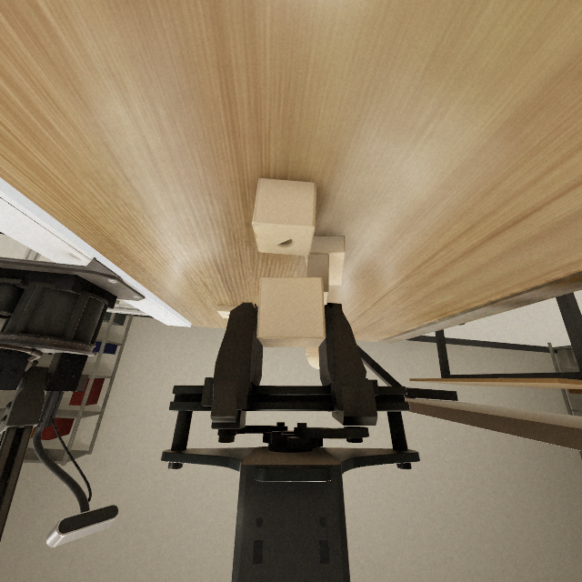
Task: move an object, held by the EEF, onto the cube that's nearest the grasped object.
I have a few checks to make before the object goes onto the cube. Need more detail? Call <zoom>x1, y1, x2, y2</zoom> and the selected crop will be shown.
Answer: <zoom>200, 190, 400, 390</zoom>
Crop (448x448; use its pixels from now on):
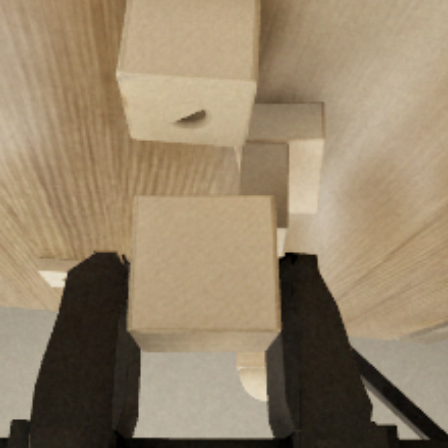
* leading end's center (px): (204, 219)
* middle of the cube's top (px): (186, 116)
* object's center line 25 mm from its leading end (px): (205, 322)
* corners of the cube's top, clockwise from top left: (114, 74), (258, 85), (245, 149), (128, 141)
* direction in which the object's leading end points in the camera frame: [0.00, -0.94, 0.35]
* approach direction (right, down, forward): [0.07, -0.94, 0.35]

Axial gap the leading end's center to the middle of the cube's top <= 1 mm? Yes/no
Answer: no
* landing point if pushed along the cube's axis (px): (211, 133)

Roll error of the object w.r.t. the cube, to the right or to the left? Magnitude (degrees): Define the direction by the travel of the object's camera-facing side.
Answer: left, 1°

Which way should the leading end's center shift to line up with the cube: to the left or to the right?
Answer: left

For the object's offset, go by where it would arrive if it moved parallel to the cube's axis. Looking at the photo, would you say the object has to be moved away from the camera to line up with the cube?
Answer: No

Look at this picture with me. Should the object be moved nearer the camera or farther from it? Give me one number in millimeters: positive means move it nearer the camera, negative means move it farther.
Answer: +7.2 mm
